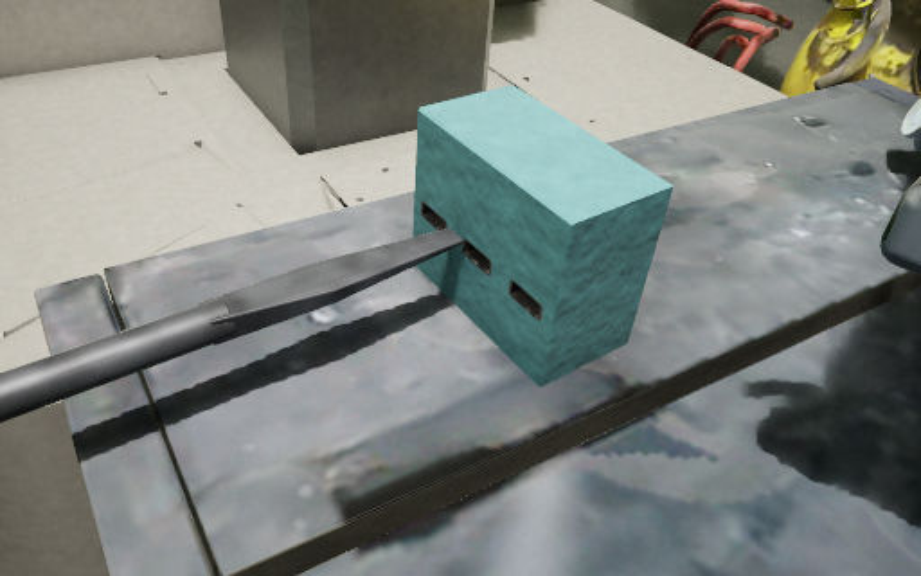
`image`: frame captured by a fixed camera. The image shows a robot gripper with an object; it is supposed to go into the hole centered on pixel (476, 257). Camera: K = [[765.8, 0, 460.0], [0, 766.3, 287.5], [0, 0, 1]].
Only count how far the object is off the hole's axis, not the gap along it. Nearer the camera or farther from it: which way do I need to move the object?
Nearer the camera.
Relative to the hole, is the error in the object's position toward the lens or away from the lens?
Away from the lens
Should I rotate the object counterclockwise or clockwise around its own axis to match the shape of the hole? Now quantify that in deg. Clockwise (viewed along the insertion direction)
1.3 degrees counterclockwise
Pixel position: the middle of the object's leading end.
[456, 235]
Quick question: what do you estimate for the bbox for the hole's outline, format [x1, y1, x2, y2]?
[463, 239, 490, 275]
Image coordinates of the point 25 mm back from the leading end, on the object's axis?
[347, 274]
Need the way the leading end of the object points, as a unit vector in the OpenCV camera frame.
[0.81, -0.32, 0.50]
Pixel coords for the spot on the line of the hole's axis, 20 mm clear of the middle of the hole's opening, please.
[390, 289]
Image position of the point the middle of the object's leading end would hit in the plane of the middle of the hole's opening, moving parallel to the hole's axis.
[459, 234]
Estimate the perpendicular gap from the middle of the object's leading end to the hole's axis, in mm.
6.4
